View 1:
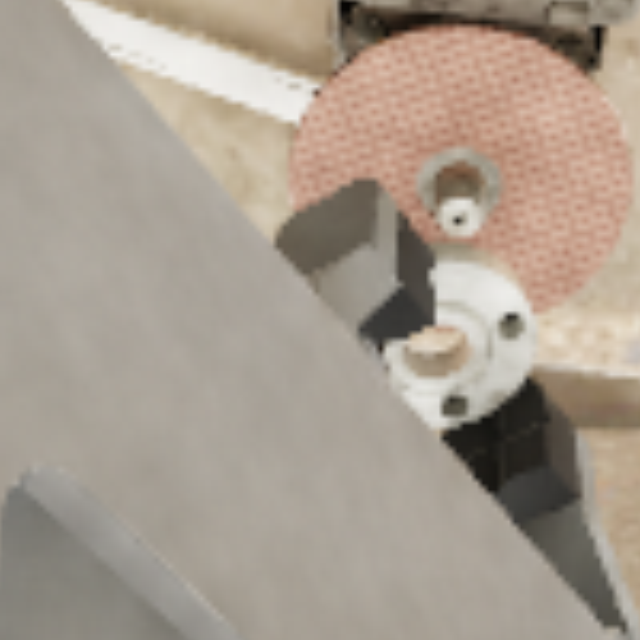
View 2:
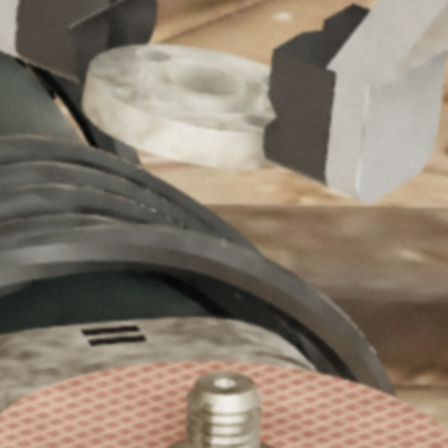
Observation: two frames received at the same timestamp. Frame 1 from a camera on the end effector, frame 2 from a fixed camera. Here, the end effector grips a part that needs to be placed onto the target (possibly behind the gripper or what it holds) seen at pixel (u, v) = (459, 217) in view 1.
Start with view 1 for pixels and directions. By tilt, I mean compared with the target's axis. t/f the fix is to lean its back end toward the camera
true
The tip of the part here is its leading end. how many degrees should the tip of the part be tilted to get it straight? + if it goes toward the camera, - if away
-2°
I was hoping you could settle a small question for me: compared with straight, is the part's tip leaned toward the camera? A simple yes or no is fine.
Yes
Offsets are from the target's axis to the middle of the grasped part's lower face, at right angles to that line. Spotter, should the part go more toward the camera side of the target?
No
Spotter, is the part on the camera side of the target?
Yes
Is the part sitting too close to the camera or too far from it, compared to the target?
Too close
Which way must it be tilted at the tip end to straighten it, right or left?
right
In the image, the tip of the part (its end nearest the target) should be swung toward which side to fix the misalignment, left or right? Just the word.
right
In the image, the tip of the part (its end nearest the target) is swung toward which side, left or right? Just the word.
left
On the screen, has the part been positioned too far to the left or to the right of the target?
It has been positioned too far to the left.
